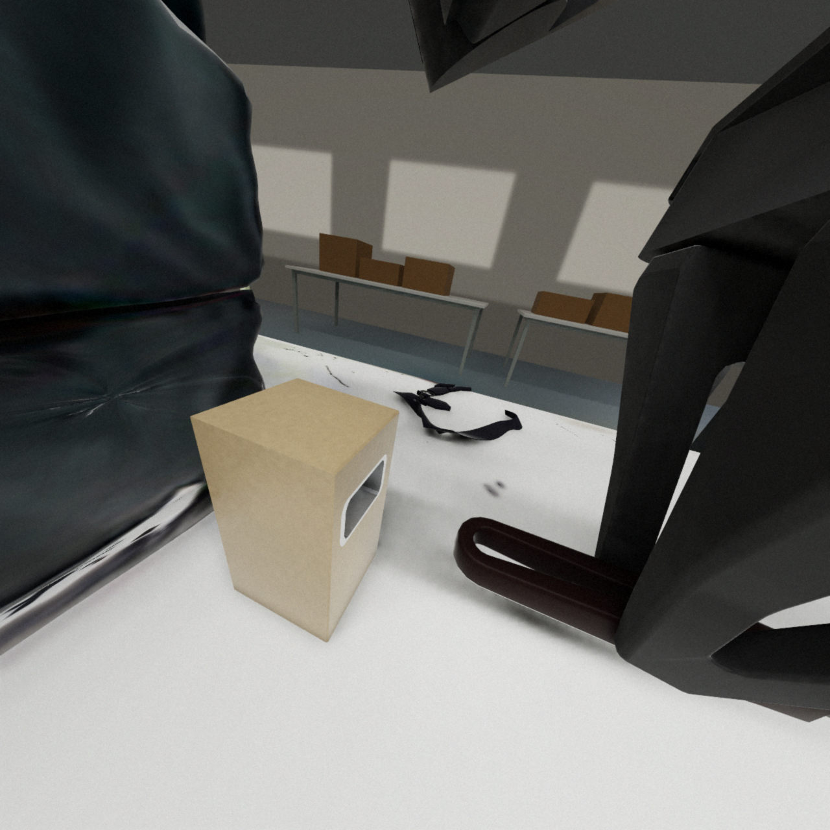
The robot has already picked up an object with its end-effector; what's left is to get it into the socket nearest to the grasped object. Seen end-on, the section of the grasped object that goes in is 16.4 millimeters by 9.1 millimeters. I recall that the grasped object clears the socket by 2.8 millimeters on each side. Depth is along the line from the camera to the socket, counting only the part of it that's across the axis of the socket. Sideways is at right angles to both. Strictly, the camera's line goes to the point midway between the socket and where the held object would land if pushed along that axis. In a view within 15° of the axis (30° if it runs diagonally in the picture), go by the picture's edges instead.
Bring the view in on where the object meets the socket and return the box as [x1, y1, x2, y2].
[220, 350, 660, 790]
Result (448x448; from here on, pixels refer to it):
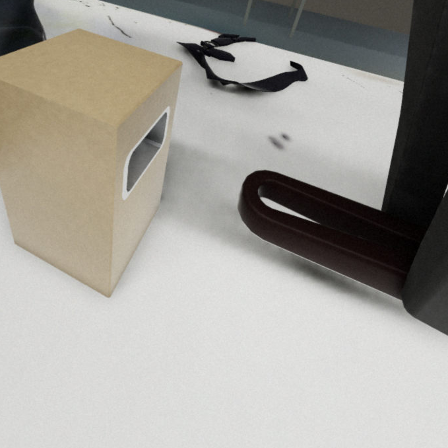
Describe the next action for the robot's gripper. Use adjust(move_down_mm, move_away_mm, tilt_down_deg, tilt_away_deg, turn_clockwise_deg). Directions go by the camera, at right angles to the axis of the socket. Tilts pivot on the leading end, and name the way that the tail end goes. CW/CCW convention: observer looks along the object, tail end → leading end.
adjust(-1.0, -1.7, 1, 0, 0)
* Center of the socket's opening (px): (148, 149)
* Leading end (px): (239, 191)
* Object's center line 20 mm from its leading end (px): (316, 222)
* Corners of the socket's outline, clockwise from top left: (168, 108), (162, 143), (125, 196), (128, 156)
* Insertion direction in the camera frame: [-0.93, -0.30, 0.22]
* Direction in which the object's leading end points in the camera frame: [-0.93, -0.28, 0.22]
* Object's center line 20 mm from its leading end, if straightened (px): (316, 223)
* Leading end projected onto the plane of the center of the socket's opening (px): (148, 153)
